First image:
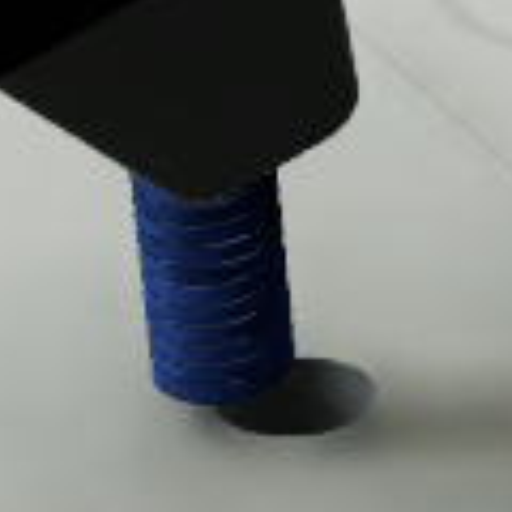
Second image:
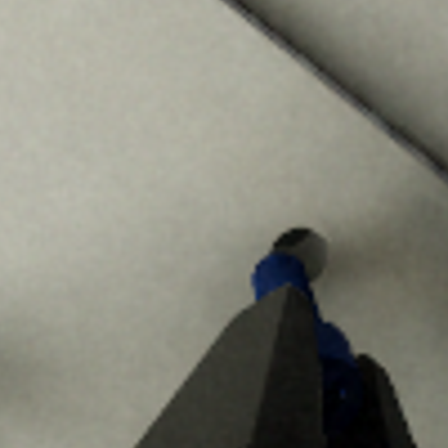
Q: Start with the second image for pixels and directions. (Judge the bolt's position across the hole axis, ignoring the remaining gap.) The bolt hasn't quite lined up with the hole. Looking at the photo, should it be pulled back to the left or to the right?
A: It should be pulled back to the right.
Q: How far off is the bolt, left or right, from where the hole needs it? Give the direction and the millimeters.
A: 4 mm left
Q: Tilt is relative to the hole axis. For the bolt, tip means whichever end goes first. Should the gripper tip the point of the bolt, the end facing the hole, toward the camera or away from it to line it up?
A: Away from it
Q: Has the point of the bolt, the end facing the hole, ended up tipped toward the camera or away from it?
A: Toward the camera
